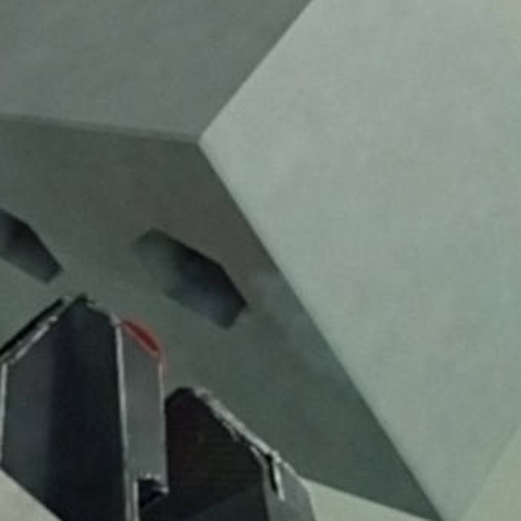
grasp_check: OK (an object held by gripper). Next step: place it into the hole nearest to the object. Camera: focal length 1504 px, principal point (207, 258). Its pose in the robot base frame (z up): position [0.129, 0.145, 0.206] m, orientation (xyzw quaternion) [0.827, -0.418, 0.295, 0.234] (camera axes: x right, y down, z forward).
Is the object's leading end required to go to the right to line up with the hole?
yes
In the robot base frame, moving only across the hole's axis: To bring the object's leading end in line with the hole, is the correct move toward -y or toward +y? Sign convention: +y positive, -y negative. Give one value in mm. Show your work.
Move to the right ≈ 0.8 mm, along [-0.13, -0.77, 0.62]
Move away from the viewer ≈ -4.0 mm, along [-0.11, -0.62, -0.78]
y: 0.8 × -0.77 + -4.0 × -0.62 = 1.9 mm
So: 1.9
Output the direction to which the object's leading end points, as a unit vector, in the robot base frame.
[0.99, -0.09, 0.13]
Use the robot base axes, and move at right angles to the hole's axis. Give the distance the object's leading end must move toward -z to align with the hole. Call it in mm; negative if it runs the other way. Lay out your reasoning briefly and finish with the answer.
Move to the right ≈ 0.8 mm, along [-0.13, -0.77, 0.62]
Move away from the viewer ≈ -4.0 mm, along [-0.11, -0.62, -0.78]
z: 0.8 × 0.62 + -4.0 × -0.78 = 3.6 mm
So: -3.6
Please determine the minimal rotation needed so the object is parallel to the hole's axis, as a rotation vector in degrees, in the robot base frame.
[1, 7, -5]
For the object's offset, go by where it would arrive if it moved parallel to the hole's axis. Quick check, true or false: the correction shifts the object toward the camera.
True
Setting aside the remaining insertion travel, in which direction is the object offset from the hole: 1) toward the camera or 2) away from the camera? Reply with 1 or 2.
2
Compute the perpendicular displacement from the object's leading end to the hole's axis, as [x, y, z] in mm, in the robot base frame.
[0.3, 1.8, 3.7]
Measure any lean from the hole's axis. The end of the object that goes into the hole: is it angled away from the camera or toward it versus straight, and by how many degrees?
Toward the camera, 9°
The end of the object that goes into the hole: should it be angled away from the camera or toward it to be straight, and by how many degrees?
Away from the camera, 9°
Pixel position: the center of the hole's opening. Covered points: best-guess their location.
(191, 280)
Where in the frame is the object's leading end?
(144, 329)
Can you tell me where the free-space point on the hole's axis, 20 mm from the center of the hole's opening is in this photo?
(96, 402)
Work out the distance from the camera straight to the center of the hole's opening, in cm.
18.7 cm
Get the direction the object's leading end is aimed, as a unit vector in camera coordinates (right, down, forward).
[0.61, -0.75, 0.25]
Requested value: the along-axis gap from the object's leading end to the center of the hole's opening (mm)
7.5
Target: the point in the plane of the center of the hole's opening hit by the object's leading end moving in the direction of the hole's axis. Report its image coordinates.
(178, 285)
